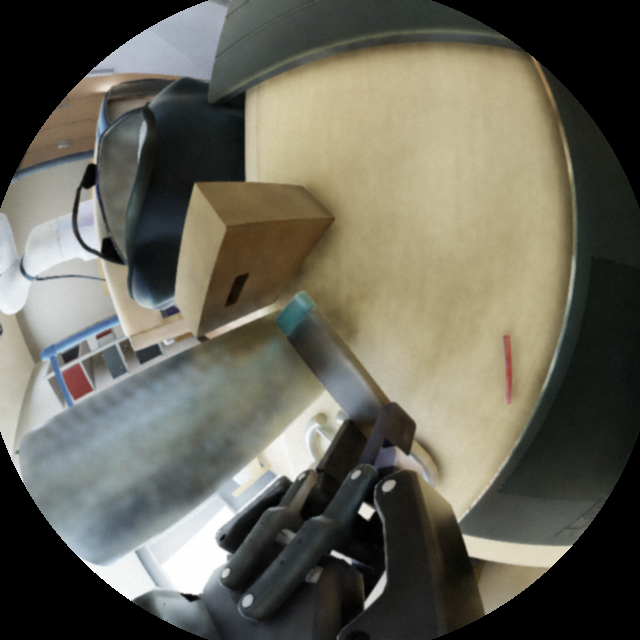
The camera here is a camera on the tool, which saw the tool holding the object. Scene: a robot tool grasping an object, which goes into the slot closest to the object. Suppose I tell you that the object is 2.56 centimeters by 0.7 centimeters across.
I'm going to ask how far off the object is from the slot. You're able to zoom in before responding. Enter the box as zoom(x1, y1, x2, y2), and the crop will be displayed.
zoom(150, 170, 460, 480)
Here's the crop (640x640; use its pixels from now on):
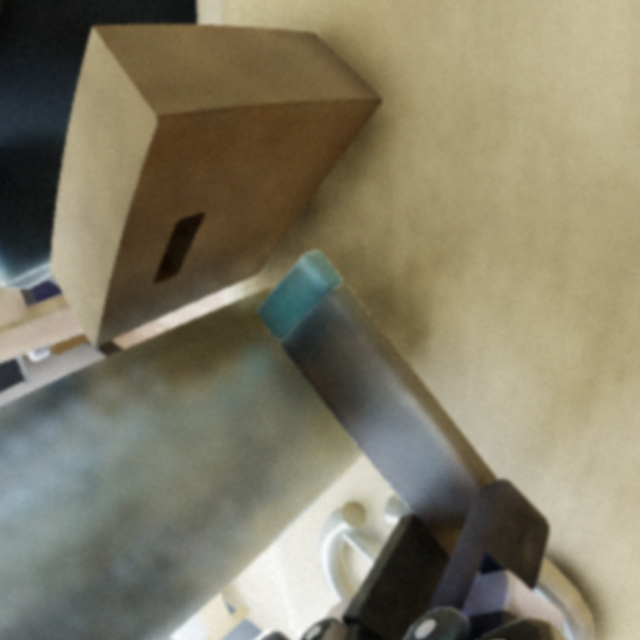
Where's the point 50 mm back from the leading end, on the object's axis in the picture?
(406, 438)
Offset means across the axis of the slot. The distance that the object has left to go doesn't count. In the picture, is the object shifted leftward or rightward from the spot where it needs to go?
It's shifted rightward.
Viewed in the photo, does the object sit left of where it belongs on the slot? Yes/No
No
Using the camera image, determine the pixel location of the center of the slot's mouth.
(177, 250)
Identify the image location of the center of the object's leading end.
(284, 280)
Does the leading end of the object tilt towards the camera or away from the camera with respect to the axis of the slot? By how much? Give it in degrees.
towards, 1°
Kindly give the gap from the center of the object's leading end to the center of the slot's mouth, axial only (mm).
22 mm
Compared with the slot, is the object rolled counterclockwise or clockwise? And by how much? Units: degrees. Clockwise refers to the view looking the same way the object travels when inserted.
clockwise, 6°
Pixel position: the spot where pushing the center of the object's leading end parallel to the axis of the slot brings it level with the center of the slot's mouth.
(235, 215)
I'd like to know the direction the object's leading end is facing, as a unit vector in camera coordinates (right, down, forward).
[-0.61, -0.78, 0.11]
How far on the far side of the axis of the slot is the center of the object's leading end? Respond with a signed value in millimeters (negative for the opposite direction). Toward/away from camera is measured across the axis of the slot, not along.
4
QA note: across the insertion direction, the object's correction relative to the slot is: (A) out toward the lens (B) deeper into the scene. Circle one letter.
A
